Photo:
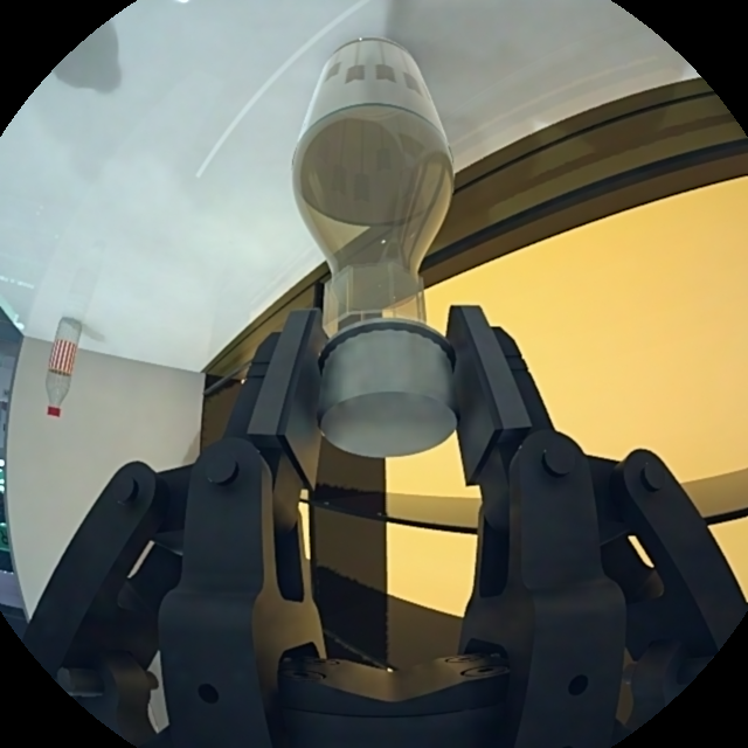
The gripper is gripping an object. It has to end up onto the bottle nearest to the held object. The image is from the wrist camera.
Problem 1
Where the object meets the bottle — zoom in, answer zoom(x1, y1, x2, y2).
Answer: zoom(270, 270, 520, 520)
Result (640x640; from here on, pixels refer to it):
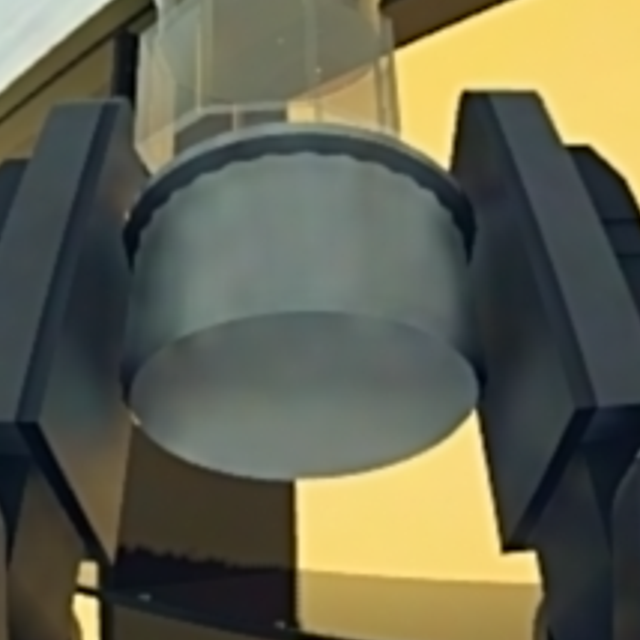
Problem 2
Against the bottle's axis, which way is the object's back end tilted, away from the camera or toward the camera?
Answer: Toward
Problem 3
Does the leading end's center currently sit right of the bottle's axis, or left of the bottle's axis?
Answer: Right
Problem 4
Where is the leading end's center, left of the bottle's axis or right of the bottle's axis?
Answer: Right
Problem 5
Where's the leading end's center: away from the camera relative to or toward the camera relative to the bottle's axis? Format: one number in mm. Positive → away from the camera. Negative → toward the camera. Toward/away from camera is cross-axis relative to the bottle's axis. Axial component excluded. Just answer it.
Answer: -0.2
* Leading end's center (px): [300, 257]
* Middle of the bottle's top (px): [271, 160]
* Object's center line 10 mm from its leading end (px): [302, 348]
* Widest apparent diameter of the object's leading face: 355 px
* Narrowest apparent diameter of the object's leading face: 230 px
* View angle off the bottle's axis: 67°
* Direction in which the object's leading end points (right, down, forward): [0.00, -0.78, 0.63]
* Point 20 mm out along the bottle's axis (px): [275, 367]
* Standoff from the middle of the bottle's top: 9.9 mm
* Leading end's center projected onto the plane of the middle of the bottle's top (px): [297, 159]
